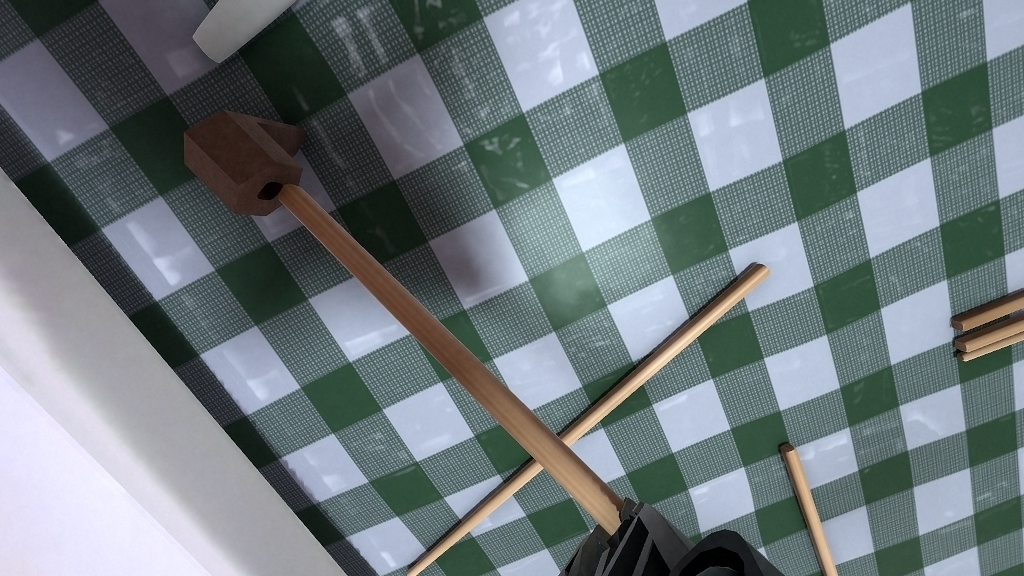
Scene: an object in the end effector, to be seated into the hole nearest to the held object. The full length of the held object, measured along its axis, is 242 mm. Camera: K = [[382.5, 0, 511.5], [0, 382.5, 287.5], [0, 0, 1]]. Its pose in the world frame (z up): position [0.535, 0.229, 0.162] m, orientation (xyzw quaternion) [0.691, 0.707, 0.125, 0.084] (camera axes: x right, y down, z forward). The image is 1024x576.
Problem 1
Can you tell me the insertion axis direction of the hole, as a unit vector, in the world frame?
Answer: [-0.65, -0.72, -0.25]

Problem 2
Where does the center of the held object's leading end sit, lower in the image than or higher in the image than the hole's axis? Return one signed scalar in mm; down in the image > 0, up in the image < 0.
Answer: -3.4
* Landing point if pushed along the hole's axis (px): (279, 183)
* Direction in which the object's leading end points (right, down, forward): [-0.73, -0.63, 0.28]
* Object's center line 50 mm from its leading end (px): (399, 302)
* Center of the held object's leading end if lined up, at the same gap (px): (279, 200)

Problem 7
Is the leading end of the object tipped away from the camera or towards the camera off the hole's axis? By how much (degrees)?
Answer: Away, 16°

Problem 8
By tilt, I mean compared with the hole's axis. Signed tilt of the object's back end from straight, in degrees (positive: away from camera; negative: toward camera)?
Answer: -16°

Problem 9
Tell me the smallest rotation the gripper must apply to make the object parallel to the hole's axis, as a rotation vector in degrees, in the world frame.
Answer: [-10, 11, -6]
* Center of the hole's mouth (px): (270, 191)

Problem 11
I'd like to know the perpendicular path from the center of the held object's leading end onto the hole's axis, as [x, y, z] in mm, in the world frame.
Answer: [2.3, -2.4, 1.0]
